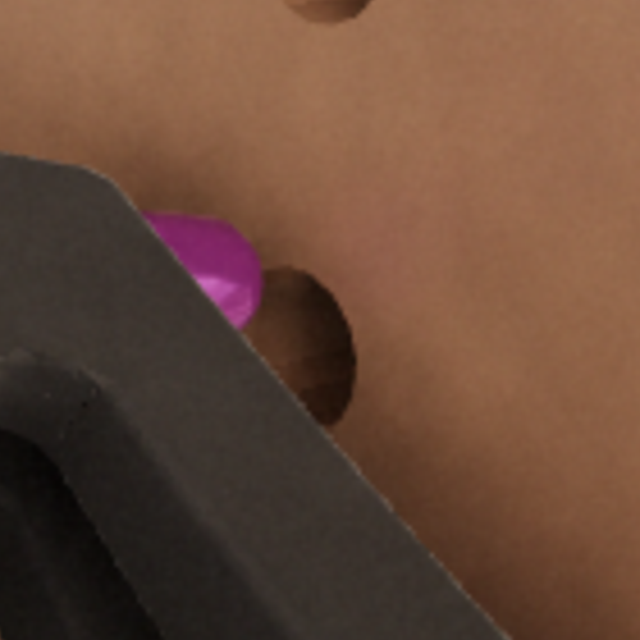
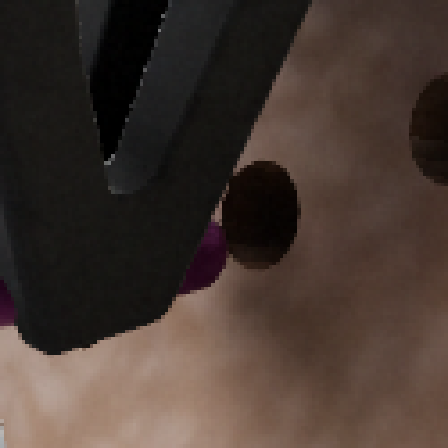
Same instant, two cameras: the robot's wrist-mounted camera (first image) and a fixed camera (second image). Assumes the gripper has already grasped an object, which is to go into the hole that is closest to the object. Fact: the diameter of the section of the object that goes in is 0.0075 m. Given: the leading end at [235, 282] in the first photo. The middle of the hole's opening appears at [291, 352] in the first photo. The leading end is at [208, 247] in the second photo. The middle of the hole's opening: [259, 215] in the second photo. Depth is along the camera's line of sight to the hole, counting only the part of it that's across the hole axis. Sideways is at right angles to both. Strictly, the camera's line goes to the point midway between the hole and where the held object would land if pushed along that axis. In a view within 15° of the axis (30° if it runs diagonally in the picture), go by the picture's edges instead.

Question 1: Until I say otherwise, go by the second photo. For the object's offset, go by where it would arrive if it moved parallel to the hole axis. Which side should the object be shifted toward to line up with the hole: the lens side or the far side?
the lens side
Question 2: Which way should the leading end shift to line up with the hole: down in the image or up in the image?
Up
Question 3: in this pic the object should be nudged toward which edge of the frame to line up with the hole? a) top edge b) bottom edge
a
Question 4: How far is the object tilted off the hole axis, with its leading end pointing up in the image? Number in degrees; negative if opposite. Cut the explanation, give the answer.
12
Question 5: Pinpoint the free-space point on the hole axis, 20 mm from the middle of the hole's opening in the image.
[97, 195]
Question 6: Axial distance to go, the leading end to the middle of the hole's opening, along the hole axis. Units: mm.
3 mm
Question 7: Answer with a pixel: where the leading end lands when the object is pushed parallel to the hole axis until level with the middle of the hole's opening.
[231, 249]
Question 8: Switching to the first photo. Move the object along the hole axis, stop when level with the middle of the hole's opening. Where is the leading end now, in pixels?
[274, 274]
